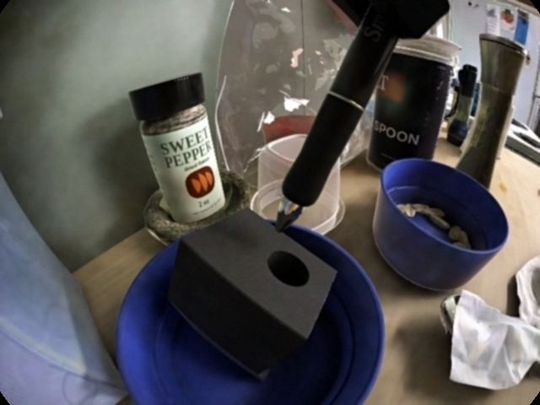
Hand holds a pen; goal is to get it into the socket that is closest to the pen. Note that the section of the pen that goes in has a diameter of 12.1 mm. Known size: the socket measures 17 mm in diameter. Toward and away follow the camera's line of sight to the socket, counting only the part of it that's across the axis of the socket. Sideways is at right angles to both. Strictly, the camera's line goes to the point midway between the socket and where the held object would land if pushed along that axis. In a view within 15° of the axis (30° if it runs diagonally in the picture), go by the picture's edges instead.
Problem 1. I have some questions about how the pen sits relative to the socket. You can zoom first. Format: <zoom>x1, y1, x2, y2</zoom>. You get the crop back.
<zoom>150, 80, 400, 330</zoom>
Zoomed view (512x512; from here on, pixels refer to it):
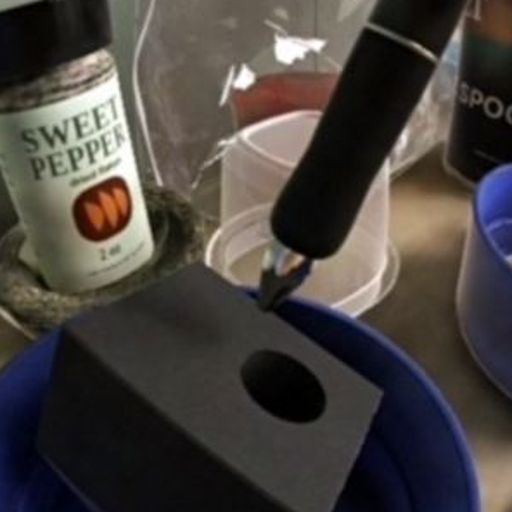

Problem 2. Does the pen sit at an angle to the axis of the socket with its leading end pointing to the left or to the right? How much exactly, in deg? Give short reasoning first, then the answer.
Leading end at (263, 307)
50 mm back along its center line: (412, 21)
If it were straight, that would be at (420, 27)
The difference has a component of 9.2 px to the left
At about 7.41 px/mm, that's 9.2 / 7.41 = 1.2 mm
Its rear end leans asin(1.2 / 50) = 1° that way, so its leading end points to the right
Final answer: 1° right

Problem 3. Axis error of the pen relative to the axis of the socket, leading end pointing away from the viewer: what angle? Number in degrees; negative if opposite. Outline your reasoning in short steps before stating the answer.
Leading end at (263, 307)
50 mm back along its center line: (412, 21)
If it were straight, that would be at (420, 27)
The difference has a component of 1.4 px toward the viewer
At about 1.2 px/mm, that's 1.4 / 1.2 = 1.2 mm
Its rear end leans asin(1.2 / 50) = 1° that way, so its leading end points away from the viewer
Final answer: 1

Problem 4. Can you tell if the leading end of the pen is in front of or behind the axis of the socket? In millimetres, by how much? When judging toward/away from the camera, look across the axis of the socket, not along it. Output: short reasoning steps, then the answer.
Leading end at (263, 307), socket at (284, 384)
Gap along the axis ≈ 10.5 mm
Pushed straight in, it lands at (238, 350)
Its miss has a component of 3.3 px away from the viewer
Scale that way ≈ 3.45 px/mm
Offset = 3.3 / 3.45 = 1.0 mm
Final answer: 1.0 mm behind
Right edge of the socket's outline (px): (324, 410)
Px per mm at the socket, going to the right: 5.6
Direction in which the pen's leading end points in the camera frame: [-0.38, 0.80, 0.46]
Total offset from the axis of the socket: 10.3 mm
